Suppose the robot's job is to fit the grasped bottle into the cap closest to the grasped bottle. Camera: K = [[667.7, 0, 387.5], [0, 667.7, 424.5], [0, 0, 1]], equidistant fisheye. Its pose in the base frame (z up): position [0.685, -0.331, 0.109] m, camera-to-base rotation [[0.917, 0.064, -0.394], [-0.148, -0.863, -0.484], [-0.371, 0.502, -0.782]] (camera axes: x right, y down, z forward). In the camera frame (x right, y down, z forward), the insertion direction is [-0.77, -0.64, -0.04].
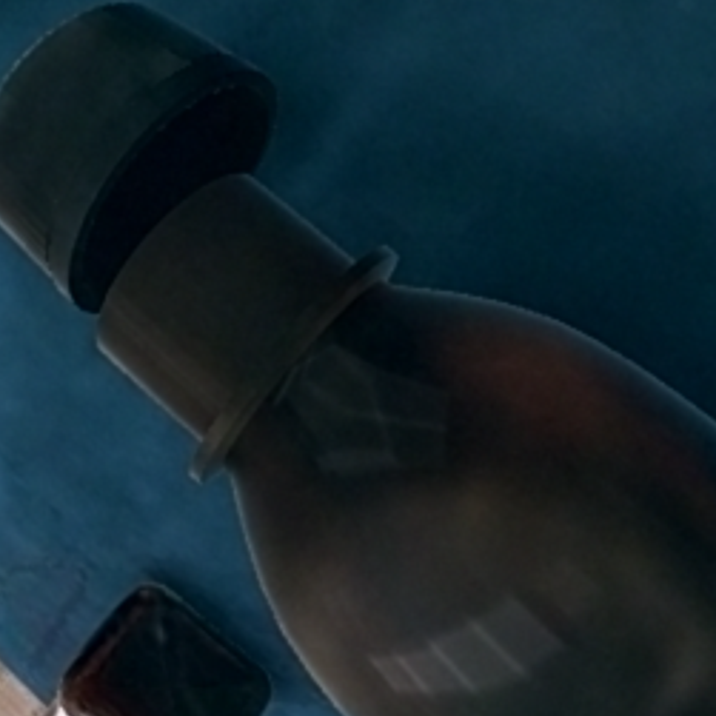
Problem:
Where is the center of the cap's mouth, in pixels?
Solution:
(180, 198)
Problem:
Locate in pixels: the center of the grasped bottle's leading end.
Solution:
(178, 265)
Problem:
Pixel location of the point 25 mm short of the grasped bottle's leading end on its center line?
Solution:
(347, 413)
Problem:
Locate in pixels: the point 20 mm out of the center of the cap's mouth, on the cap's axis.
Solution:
(323, 314)
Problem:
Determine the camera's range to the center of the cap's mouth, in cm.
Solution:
7.3 cm
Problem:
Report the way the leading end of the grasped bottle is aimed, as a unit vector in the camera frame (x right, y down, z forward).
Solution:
[-0.75, -0.66, -0.05]
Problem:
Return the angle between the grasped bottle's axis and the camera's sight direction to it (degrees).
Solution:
70°
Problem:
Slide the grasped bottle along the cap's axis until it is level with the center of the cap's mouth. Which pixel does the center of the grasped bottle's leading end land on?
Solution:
(158, 248)
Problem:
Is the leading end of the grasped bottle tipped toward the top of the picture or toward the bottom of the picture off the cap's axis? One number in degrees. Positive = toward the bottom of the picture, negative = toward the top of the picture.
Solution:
-1
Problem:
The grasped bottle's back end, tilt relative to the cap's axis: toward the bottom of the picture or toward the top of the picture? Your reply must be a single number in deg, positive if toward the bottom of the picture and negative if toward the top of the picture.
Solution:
1
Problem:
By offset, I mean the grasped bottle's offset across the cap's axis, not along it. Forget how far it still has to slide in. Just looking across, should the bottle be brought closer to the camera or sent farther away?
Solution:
closer
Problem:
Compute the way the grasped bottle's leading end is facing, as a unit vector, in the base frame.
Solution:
[-0.71, 0.70, -0.01]
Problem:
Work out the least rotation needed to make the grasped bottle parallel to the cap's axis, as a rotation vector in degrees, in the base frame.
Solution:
[0, 0, 1]
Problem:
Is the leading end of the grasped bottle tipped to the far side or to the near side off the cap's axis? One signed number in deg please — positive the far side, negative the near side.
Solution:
-1
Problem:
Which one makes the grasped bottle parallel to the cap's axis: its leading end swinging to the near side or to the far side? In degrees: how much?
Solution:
far side, 1°
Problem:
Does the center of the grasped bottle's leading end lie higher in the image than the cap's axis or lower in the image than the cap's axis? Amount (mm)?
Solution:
lower, 5.7 mm
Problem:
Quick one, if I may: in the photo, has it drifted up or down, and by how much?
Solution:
Down, 5.7 mm
